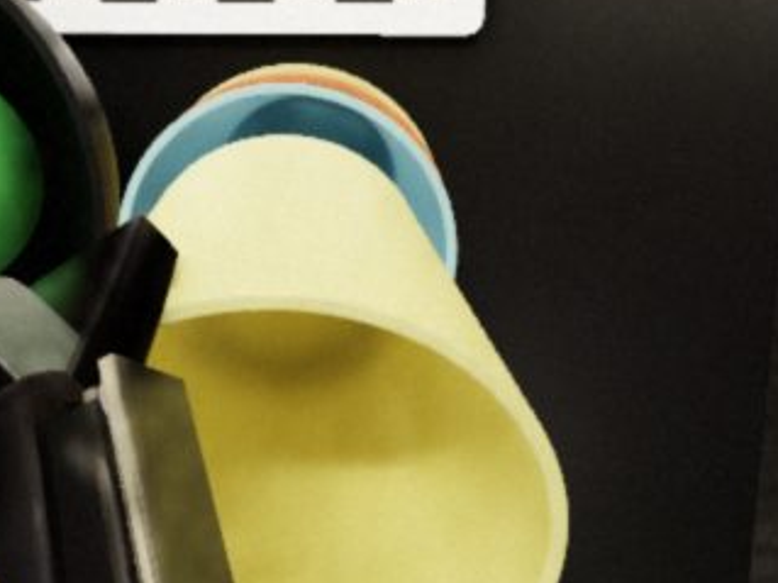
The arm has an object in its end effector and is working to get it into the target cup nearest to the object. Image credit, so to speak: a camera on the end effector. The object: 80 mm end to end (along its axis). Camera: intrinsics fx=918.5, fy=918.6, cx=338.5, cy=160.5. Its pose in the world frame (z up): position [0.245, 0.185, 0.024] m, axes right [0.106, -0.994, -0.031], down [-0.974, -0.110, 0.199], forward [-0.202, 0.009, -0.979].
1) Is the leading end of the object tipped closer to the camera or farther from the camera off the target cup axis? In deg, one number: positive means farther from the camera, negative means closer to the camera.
-9
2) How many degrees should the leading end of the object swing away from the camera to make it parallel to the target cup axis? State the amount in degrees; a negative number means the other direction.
+9
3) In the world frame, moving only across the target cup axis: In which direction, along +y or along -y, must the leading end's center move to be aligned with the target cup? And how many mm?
0.6 mm +y
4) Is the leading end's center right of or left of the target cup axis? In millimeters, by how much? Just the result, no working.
0.0 mm
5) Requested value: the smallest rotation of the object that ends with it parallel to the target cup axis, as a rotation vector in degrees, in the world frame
[-5, 10, 0]
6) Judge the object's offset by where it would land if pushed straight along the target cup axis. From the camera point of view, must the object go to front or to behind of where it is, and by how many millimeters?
To behind, 3.3 mm
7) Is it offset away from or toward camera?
Toward
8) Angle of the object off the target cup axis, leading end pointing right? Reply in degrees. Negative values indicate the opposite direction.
-7
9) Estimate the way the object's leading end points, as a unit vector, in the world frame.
[0.18, 0.08, -0.98]
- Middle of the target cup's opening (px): [285, 253]
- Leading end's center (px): [284, 260]
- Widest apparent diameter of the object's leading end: 272 px
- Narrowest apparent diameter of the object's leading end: 240 px
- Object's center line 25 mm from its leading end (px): [281, 324]
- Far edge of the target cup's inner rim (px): [244, 395]
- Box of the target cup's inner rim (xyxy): [127, 95, 447, 401]
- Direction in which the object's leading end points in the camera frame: [-0.03, -0.38, 0.93]
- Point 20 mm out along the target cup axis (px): [277, 281]
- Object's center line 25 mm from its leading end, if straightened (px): [271, 301]
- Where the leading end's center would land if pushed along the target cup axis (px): [290, 239]
